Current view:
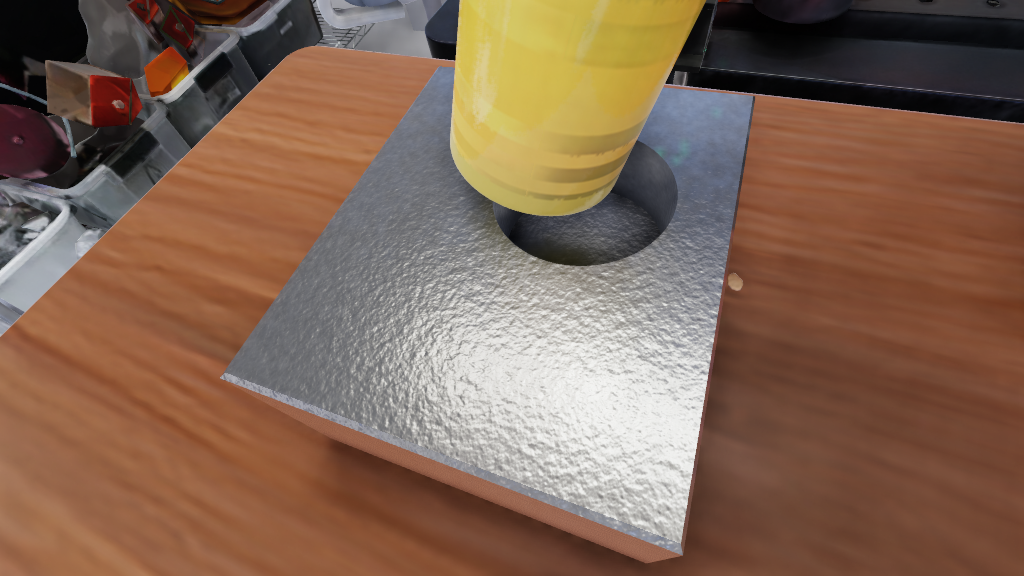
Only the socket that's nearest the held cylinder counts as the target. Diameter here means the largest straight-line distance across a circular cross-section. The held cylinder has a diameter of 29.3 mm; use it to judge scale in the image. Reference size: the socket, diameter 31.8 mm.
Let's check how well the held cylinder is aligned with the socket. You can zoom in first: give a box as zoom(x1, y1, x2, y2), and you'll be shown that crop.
zoom(320, 0, 770, 450)
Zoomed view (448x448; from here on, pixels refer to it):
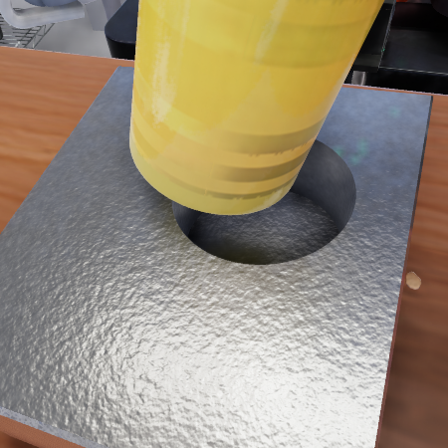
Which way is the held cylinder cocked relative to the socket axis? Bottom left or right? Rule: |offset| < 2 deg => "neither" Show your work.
Bottom at (214, 152)
20 mm back along its center line: (244, 40)
If it were straight, that would be at (200, 39)
The difference has a component of 44.2 px right
At about 7.34 px/mm, that's 44.2 / 7.34 = 6.0 mm
Its back end leans asin(6.0 / 20) = 17° that way, so its bottom points left
Answer: Left
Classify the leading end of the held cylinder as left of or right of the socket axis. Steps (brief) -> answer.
Bottom at (214, 152), socket at (261, 190)
Gap along the axis ≈ 5.2 mm
Pushed straight in, it lands at (216, 174)
Its miss has a component of 43.2 px left
Scale that way ≈ 5.61 px/mm
Offset = 43.2 / 5.61 = 7.7 mm
Answer: Left
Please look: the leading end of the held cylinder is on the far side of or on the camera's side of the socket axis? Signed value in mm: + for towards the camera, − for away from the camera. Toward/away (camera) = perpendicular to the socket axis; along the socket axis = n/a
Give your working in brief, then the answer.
Bottom at (214, 152), socket at (261, 190)
Gap along the axis ≈ 5.2 mm
Pushed straight in, it lands at (216, 174)
Its miss has a component of 19.9 px away from the camera
Scale that way ≈ 4.04 px/mm
Offset = 19.9 / 4.04 = 4.9 mm
Answer: -4.9
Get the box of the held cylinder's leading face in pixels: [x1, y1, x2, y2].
[129, 98, 294, 217]
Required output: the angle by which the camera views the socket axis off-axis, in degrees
44
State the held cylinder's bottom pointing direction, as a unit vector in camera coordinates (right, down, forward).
[-0.17, 0.52, 0.83]
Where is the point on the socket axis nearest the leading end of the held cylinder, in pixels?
(260, 168)
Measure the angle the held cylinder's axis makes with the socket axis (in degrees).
18
